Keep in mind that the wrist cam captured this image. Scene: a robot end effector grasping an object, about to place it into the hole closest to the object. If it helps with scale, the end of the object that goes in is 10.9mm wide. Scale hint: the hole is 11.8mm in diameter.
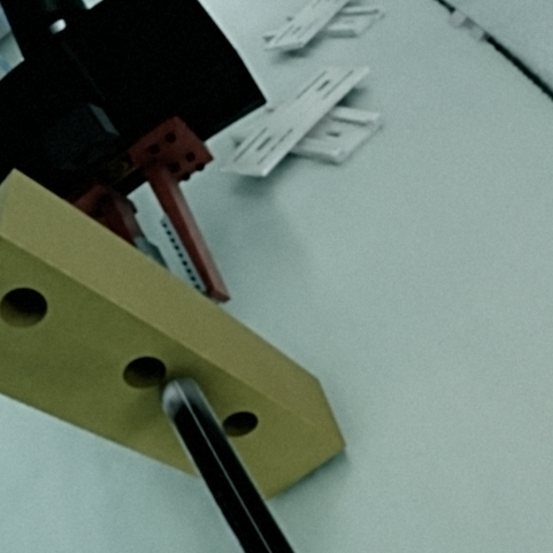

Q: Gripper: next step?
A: Tilt the object's rear end 13 degrees left and 4 degrees towards the camera, pivoting on its leading end. Move the object 0.77 cm left and 0.51 cm towards the camera. Then guide it straight in.
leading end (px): (176, 389)
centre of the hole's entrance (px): (144, 373)
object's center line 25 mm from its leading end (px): (214, 457)
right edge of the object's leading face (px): (194, 382)
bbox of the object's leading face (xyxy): [158, 374, 194, 403]
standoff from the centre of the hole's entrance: 0.36 cm
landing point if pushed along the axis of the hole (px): (174, 380)
